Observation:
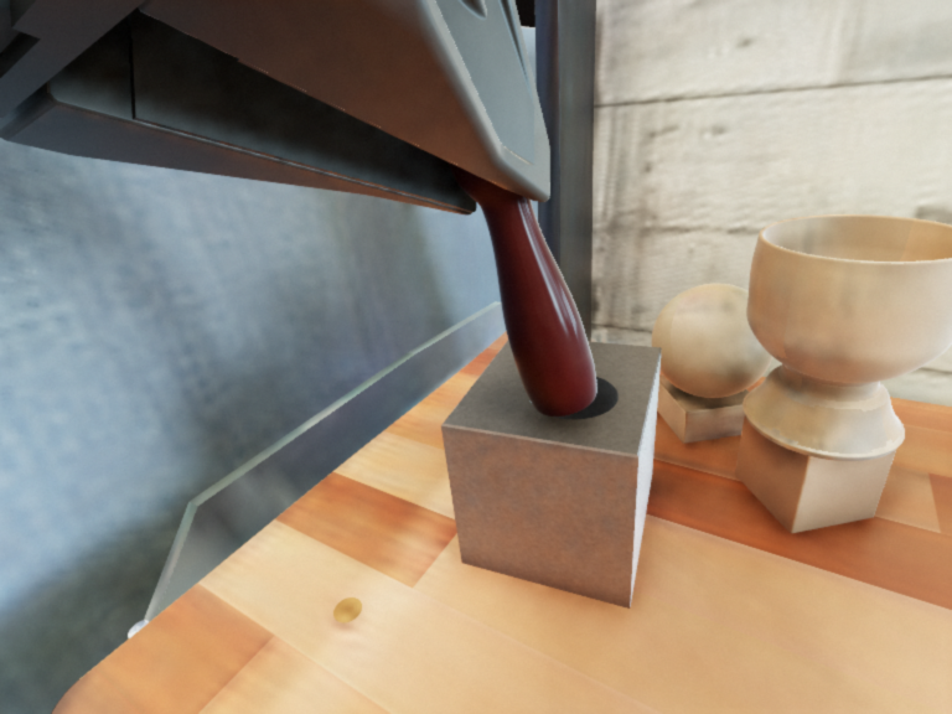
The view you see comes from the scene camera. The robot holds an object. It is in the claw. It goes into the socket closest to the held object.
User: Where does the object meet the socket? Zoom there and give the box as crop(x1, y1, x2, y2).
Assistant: crop(310, 170, 720, 580)
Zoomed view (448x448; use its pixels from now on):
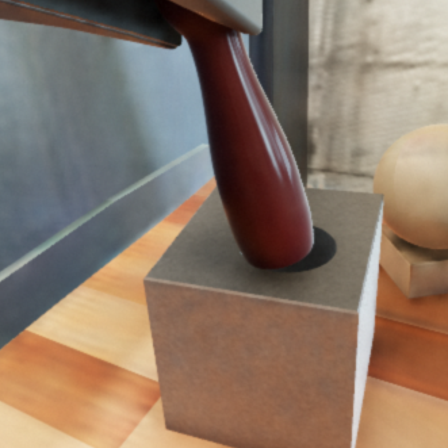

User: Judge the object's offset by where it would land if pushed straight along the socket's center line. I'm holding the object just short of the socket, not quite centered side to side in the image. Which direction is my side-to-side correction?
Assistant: Rightward.

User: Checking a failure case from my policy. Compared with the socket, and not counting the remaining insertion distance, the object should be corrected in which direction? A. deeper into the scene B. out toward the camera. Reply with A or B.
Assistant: A

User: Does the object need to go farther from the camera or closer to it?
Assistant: Farther from the camera, by 7.8 mm.

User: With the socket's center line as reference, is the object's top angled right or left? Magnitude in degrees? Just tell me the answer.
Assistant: left, 13.2°

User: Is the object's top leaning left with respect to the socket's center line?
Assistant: yes

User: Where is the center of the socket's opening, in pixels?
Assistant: [287, 245]

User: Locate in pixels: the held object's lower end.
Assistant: [278, 249]

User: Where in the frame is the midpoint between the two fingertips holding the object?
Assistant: [211, 11]

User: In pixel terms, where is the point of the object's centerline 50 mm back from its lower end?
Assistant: [217, 49]

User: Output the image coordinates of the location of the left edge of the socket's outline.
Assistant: [239, 245]

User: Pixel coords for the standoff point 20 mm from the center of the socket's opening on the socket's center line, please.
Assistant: [286, 174]

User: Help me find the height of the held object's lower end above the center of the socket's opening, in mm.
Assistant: 3.6 mm

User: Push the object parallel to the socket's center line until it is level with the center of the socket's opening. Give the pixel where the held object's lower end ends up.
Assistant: [279, 262]

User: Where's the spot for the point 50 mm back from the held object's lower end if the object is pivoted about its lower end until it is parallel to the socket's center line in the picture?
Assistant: [274, 38]

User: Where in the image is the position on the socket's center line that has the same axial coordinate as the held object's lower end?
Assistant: [287, 233]
